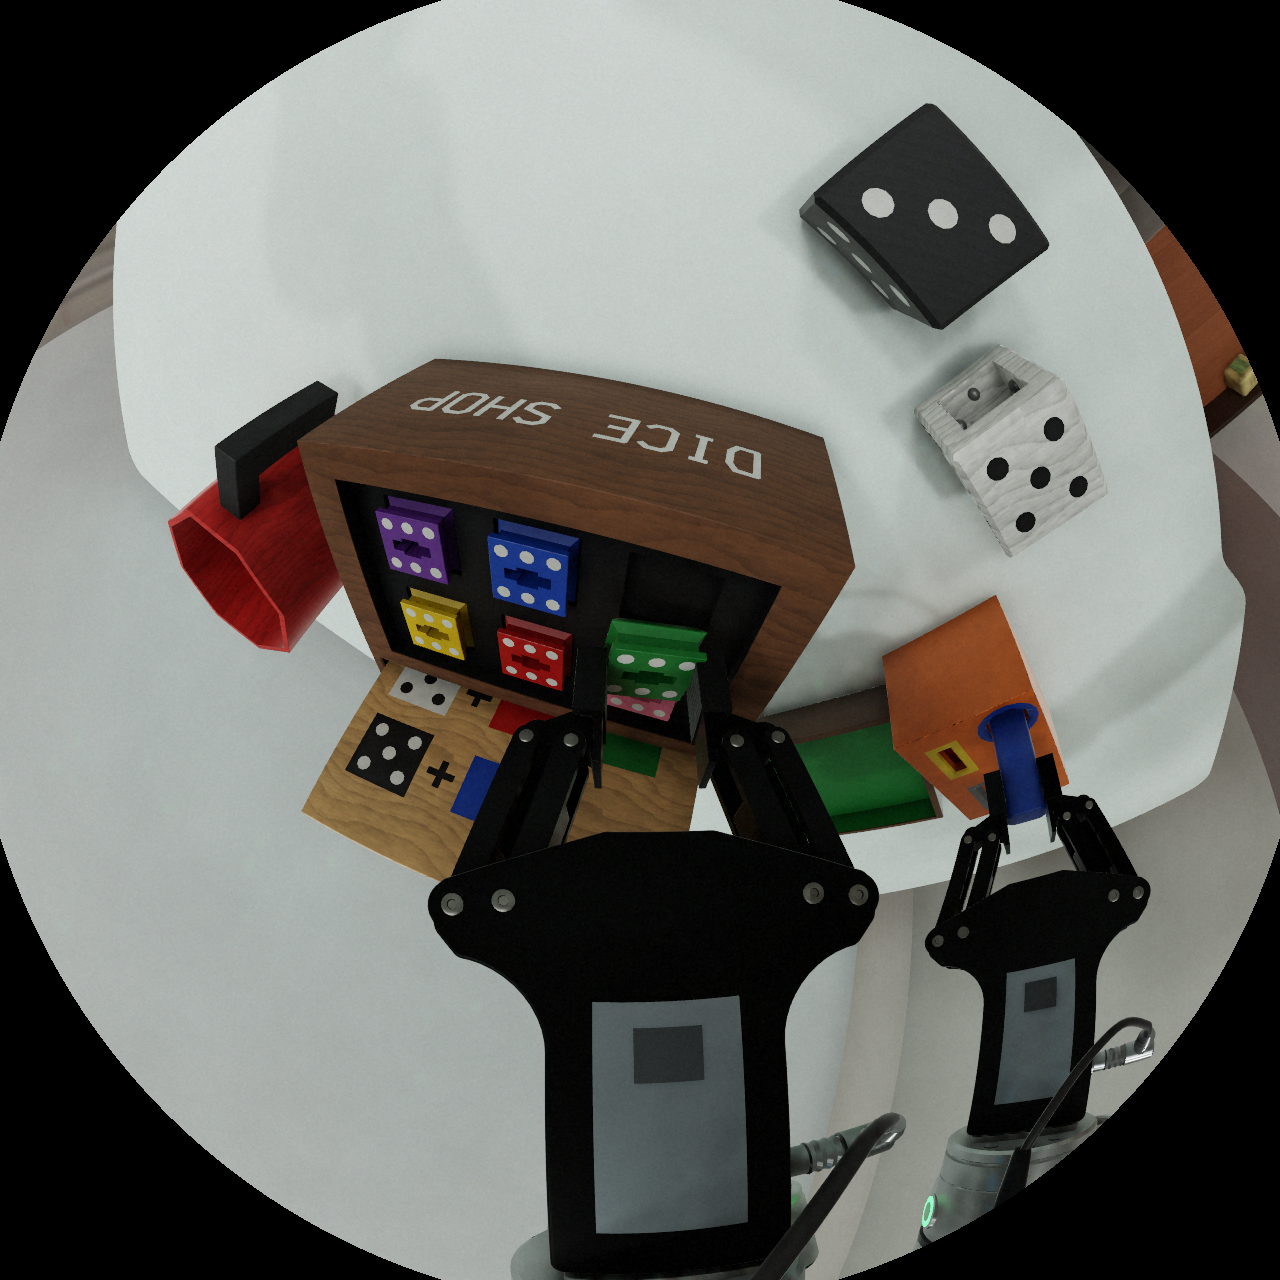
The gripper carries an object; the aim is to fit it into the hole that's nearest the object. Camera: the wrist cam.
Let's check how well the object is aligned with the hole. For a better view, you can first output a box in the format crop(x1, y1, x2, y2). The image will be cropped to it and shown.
crop(570, 510, 780, 720)
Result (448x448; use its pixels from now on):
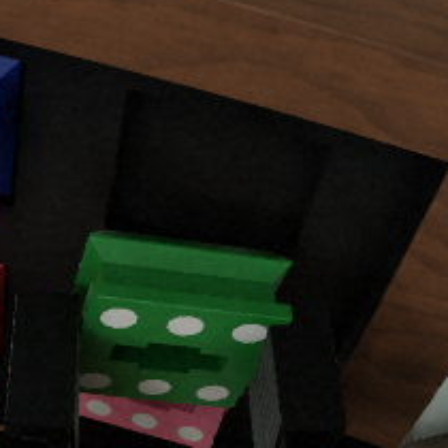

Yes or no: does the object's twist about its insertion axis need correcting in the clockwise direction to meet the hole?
No

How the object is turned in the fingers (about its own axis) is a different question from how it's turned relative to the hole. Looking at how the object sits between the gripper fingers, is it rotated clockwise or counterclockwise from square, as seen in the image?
Clockwise

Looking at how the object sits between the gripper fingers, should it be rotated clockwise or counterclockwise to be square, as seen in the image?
Counterclockwise

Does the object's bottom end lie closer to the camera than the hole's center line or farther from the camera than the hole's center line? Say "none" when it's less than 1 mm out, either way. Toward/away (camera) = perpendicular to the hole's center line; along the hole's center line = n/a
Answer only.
Farther

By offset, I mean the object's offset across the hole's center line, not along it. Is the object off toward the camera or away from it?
away

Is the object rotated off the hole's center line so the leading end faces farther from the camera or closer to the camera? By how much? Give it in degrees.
6° closer

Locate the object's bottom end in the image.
(167, 287)

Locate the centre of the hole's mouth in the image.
(210, 191)

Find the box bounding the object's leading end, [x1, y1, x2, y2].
[64, 221, 283, 341]

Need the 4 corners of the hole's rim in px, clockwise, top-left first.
(126, 87), (335, 145), (281, 282), (101, 231)

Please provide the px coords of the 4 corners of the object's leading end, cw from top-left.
(95, 221), (283, 247), (228, 341), (64, 322)

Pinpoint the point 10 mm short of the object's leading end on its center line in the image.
(168, 351)

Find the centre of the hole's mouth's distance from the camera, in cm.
13.8 cm

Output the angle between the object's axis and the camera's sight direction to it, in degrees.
57

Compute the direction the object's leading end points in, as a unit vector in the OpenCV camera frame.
[0.00, -0.83, 0.56]

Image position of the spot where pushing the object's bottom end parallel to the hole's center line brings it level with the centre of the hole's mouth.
(187, 219)

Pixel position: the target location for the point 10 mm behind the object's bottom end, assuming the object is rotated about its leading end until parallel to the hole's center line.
(151, 343)

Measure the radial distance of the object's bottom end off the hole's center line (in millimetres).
7
